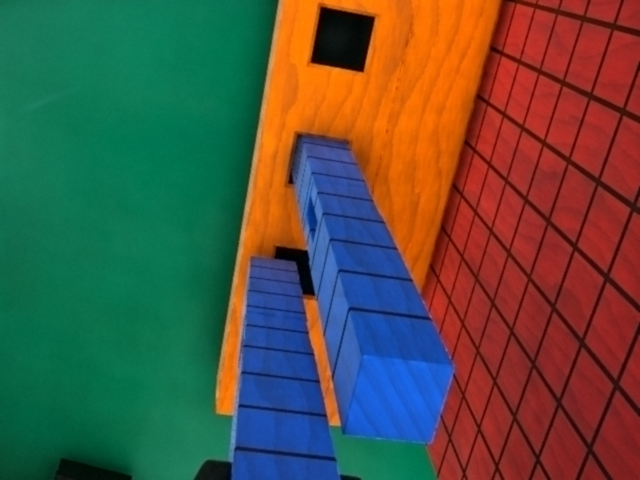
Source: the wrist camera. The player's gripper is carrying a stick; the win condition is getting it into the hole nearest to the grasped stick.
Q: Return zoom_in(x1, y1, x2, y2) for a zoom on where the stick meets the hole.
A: zoom_in(180, 210, 390, 420)
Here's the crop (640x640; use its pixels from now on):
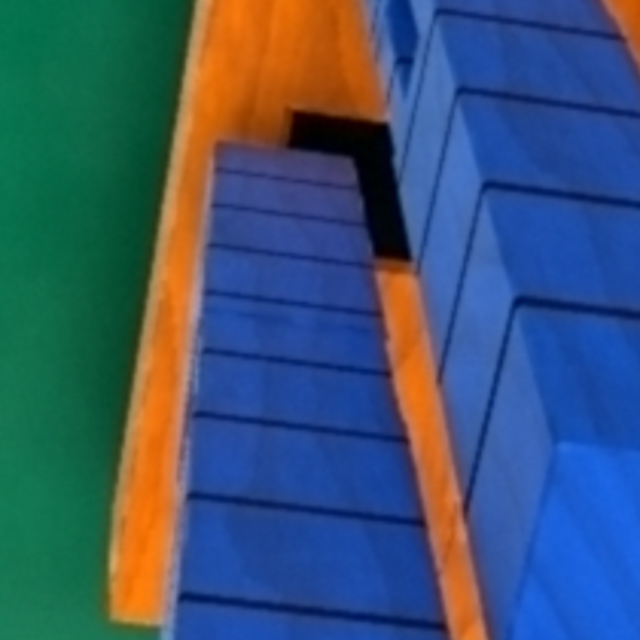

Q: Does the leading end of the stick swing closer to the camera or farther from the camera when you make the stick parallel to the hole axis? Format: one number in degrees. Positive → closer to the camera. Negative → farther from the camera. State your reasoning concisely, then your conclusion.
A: If it were straight, the stick would be seen about 26° from end-on
It's seen about 14° from end-on
Its rear end leans 26 - 14 = 12° closer to the camera, so its leading end points farther from the camera
Final answer: 12

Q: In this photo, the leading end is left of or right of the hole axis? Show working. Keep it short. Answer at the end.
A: Leading end at (274, 215), hole at (355, 191)
Gap along the axis ≈ 4.4 mm
Pushed straight in, it lands at (273, 196)
Its miss has a component of 82.7 px left
Scale that way ≈ 9.75 px/mm
Offset = 82.7 / 9.75 = 8.5 mm
Final answer: Left

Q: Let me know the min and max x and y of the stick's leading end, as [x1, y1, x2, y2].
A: [195, 138, 353, 291]

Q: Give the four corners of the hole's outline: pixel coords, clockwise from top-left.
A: (290, 108), (448, 130), (418, 271), (264, 252)

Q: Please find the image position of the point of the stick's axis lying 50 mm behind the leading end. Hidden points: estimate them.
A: (280, 367)

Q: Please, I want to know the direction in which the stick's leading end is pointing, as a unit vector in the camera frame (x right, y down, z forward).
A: [-0.08, -0.18, 0.98]

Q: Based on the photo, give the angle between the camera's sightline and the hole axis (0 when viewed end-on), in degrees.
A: 26°

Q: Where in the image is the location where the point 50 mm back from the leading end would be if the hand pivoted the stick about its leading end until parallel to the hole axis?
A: (294, 492)
